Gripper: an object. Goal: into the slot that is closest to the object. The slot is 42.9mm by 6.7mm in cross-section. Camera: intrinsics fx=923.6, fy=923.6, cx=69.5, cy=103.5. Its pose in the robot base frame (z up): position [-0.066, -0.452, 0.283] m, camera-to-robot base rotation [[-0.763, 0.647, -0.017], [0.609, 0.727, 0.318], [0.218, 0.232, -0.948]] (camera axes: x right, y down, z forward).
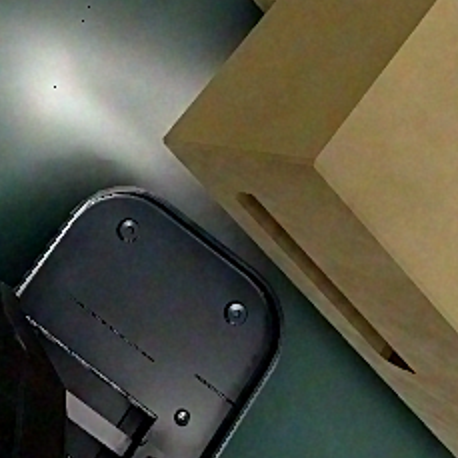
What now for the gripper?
Swing the object's tail end 3 deg left, pivoting on its leading end. Twist it 21 deg clockwise, as seen from its tail end. Move the object 19 mm right and 9 mm closer to the camera. Then push it straight in.

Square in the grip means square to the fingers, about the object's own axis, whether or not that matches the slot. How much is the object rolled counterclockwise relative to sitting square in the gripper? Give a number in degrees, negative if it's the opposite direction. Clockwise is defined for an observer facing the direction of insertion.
20

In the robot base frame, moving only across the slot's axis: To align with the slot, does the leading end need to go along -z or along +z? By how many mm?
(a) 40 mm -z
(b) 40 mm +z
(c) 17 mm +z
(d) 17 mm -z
c

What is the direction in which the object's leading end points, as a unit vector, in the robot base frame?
[-0.95, -0.11, -0.30]

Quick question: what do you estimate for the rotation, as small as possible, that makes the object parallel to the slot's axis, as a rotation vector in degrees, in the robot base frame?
[1, 2, -3]

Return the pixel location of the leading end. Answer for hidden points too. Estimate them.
(207, 236)

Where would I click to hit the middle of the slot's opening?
(324, 284)

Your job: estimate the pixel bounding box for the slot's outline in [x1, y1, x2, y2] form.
[233, 192, 415, 374]

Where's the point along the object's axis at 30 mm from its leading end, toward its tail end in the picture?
(102, 389)

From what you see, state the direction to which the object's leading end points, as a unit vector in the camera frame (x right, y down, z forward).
[0.59, -0.76, 0.27]

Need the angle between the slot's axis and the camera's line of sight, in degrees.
74 deg

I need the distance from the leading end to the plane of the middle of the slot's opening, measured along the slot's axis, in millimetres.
3 mm

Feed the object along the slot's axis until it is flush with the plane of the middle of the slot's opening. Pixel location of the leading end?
(218, 222)

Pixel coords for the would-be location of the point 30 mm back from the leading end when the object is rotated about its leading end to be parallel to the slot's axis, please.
(93, 382)
